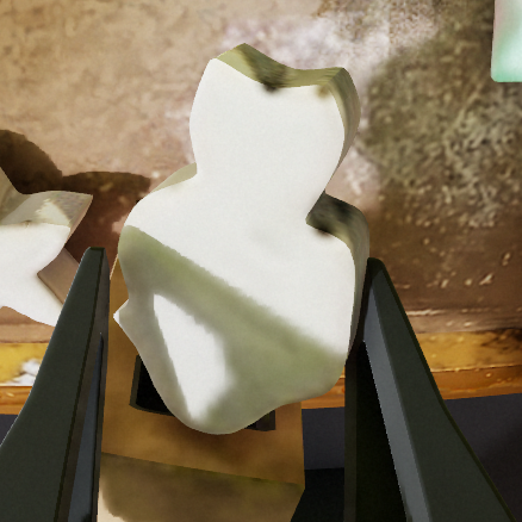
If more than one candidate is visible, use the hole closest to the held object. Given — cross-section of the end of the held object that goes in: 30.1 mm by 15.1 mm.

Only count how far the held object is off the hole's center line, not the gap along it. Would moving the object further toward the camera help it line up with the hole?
No
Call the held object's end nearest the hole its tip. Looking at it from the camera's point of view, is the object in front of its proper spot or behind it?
front
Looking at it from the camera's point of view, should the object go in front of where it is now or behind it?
behind
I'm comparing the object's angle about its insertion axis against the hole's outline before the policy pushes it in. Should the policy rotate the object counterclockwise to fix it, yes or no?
Yes.
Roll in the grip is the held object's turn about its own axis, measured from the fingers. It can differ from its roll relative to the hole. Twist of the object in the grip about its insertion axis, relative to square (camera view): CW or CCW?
CW
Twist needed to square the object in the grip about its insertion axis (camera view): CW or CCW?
CCW
